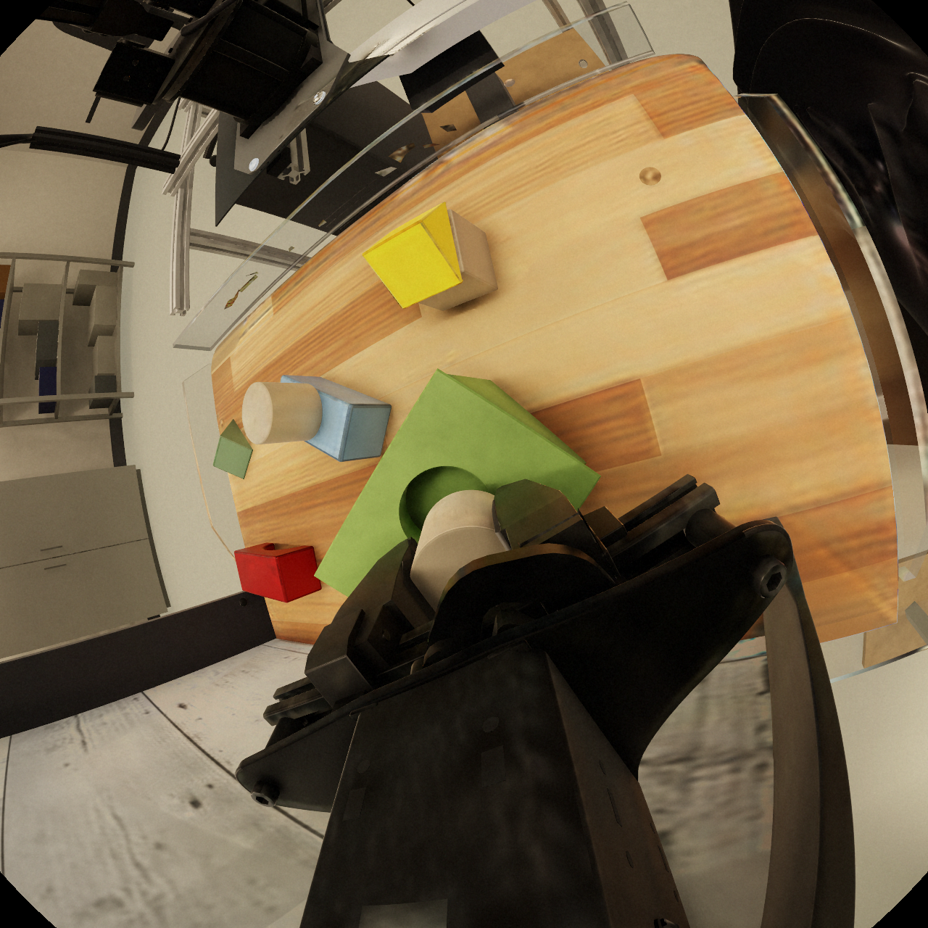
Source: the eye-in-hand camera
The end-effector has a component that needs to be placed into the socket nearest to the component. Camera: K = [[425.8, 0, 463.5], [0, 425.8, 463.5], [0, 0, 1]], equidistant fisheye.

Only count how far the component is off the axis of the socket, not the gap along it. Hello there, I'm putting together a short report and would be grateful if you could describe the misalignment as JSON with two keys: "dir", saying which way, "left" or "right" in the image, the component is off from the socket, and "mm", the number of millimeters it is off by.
{"dir": "right", "mm": 7.4}

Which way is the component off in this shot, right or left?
It's off to the right.

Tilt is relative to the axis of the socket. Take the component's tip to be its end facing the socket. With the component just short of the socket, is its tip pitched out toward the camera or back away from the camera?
Out toward the camera

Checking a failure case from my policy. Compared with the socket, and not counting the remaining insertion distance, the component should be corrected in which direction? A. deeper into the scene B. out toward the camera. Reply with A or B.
B

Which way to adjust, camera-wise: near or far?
Near.
